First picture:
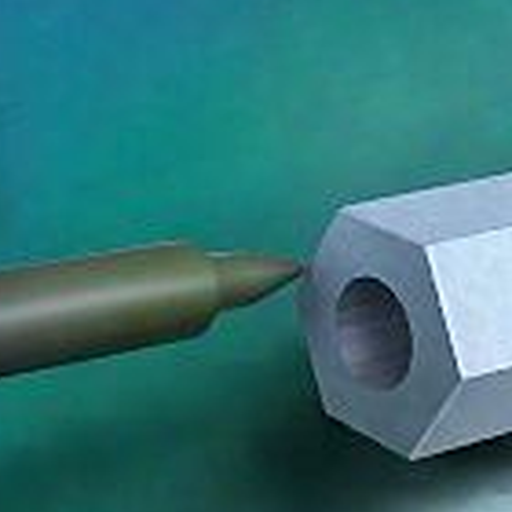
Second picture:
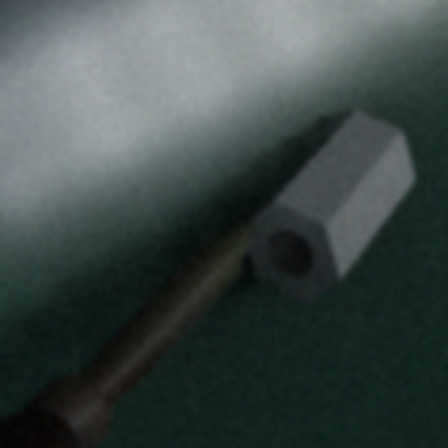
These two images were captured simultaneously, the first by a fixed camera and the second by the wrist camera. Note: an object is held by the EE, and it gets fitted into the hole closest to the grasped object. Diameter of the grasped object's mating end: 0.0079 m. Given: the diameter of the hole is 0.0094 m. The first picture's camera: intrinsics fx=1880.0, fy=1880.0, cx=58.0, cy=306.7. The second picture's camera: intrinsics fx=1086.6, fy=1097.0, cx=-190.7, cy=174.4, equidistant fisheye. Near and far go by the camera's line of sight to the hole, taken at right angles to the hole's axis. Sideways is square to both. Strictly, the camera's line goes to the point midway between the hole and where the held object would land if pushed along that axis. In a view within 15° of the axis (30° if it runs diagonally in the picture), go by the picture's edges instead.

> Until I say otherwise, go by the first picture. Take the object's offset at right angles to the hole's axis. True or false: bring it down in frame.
True

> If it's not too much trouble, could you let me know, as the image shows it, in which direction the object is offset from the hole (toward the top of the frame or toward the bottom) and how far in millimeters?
Toward the top of the frame, 7 mm

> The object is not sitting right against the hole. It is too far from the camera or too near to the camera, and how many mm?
Too far from the camera, by 5 mm.

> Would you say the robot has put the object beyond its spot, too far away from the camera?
Yes

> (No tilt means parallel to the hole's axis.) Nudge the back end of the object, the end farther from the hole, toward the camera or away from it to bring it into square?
Away from it
